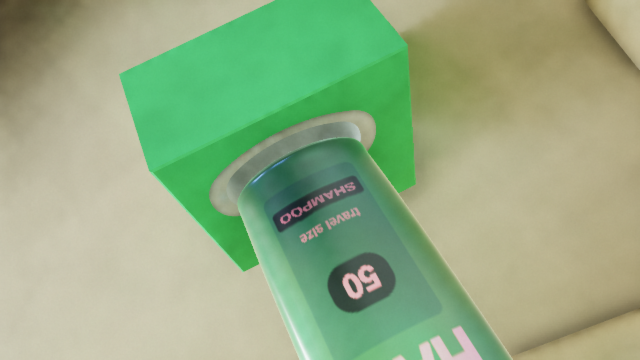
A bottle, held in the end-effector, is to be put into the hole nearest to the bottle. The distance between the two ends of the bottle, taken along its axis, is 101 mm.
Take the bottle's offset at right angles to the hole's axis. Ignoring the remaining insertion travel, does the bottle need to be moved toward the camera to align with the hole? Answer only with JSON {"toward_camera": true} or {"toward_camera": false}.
{"toward_camera": false}
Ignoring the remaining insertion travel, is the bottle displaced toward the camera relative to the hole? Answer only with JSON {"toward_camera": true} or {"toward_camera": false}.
{"toward_camera": true}
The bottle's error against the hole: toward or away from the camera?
Toward
